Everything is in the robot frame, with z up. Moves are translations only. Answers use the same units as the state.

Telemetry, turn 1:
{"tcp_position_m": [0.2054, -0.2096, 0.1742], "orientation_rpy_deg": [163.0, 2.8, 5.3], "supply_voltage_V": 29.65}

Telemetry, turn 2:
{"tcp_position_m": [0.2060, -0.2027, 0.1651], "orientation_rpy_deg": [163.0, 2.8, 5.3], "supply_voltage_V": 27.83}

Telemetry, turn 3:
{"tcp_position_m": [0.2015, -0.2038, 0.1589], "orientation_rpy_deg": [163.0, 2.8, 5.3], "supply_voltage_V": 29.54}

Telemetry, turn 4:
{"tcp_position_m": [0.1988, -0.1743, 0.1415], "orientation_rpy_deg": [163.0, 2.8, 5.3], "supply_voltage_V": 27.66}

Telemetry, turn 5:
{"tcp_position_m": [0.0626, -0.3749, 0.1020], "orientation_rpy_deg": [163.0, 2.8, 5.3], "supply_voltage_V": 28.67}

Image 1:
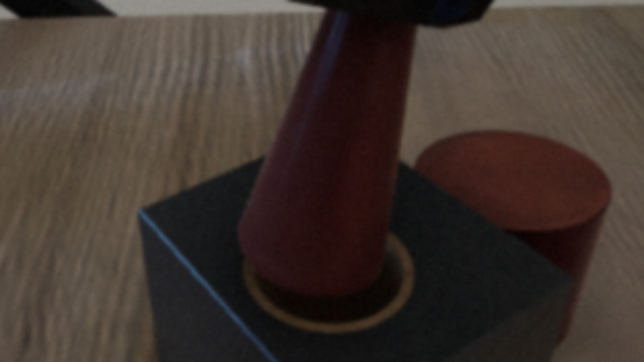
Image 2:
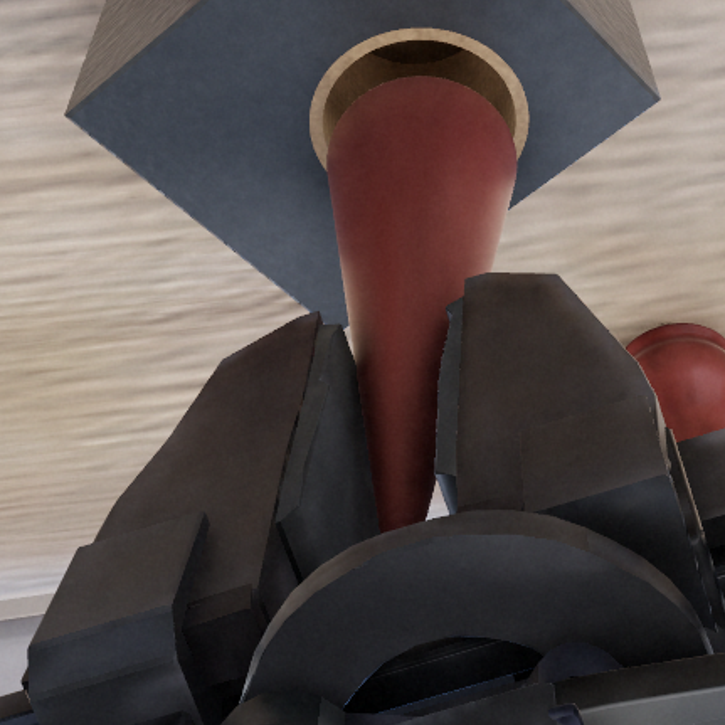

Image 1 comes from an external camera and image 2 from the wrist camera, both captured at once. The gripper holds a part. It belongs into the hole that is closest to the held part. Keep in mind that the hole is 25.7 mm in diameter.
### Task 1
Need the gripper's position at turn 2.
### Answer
[0.2060, -0.2027, 0.1651]
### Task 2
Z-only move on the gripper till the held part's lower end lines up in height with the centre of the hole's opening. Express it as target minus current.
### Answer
[0.0000, 0.0000, -0.0050]
